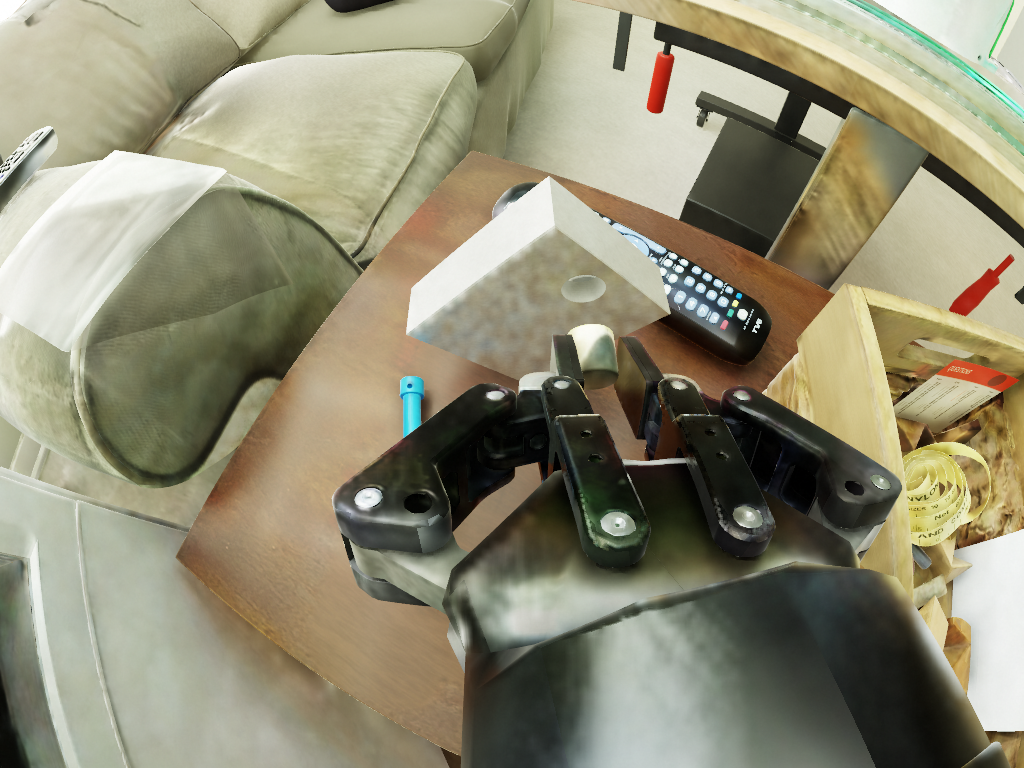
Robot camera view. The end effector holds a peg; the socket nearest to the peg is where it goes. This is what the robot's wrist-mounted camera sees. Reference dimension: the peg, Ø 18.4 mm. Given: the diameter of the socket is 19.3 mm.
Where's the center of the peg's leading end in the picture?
[589, 334]
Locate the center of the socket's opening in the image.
[583, 289]
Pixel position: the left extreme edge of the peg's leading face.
[565, 337]
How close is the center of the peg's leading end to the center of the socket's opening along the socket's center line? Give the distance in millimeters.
27.3 mm
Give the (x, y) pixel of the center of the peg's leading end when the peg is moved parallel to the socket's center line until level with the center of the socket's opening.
[582, 279]
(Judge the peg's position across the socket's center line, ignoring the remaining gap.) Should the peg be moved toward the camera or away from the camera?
away from the camera
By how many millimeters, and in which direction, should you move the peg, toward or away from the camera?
6.7 mm away from the camera
